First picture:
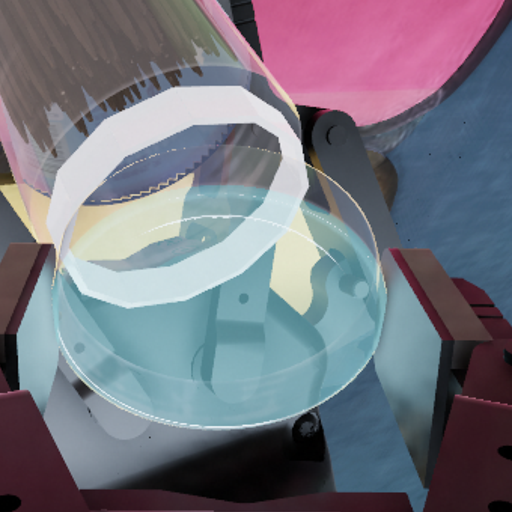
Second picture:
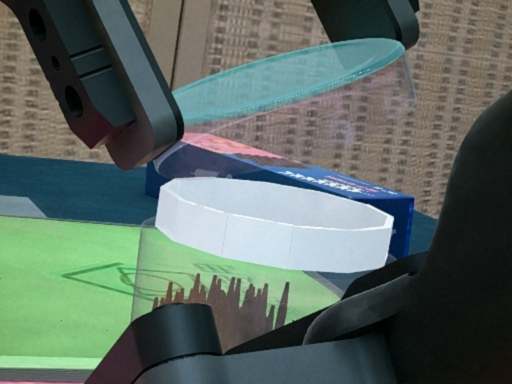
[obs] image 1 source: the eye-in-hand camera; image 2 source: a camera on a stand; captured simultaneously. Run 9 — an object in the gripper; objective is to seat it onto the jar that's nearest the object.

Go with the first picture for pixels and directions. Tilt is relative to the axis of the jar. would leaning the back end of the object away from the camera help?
yes
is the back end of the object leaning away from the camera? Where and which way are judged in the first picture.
no
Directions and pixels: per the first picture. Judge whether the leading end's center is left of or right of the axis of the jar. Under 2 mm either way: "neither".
neither
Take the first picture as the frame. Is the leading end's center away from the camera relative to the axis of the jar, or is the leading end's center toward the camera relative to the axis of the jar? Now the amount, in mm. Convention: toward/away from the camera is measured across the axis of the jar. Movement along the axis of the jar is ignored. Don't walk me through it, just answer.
toward, 1 mm
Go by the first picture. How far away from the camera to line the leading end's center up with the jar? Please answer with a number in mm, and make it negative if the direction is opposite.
1
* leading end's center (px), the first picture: (216, 275)
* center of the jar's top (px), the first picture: (188, 220)
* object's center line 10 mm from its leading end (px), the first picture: (217, 316)
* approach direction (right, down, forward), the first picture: [-0.37, -0.71, 0.59]
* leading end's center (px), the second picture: (285, 133)
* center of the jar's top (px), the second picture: (278, 201)
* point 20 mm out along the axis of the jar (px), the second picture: (293, 104)
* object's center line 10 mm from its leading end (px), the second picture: (272, 86)
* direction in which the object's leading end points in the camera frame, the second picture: [0.26, 0.93, 0.24]
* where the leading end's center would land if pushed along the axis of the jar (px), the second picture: (275, 200)
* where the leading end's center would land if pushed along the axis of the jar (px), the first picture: (186, 219)
